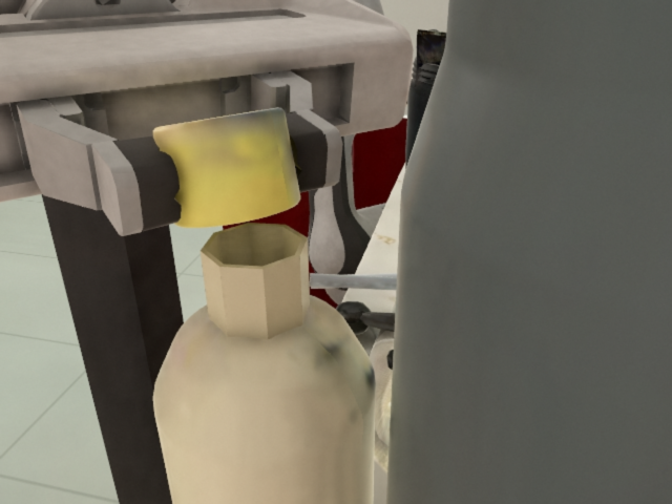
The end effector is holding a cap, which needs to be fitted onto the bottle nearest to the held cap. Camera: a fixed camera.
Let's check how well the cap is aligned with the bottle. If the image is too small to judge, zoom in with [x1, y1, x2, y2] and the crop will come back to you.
[110, 30, 380, 300]
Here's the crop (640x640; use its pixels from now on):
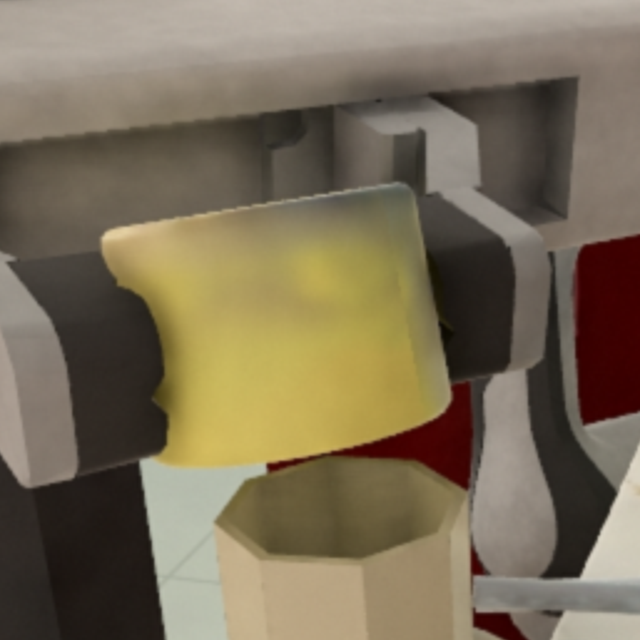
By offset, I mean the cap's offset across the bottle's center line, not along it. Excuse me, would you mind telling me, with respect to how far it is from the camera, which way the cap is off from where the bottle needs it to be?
Too far from the camera
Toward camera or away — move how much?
4.2 mm toward the camera.
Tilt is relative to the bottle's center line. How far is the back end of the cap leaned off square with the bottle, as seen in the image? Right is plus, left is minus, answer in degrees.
-6°
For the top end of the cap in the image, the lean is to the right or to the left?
left
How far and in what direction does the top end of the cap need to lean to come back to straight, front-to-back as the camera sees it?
14° toward the camera
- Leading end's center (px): (303, 432)
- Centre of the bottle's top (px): (343, 506)
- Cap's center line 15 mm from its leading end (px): (276, 298)
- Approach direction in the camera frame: [0.01, 0.89, 0.46]
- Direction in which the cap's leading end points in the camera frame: [0.15, 0.96, 0.25]
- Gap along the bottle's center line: 7.5 mm
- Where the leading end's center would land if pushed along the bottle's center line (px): (309, 492)
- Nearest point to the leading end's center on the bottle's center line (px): (339, 445)
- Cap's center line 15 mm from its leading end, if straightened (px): (292, 302)
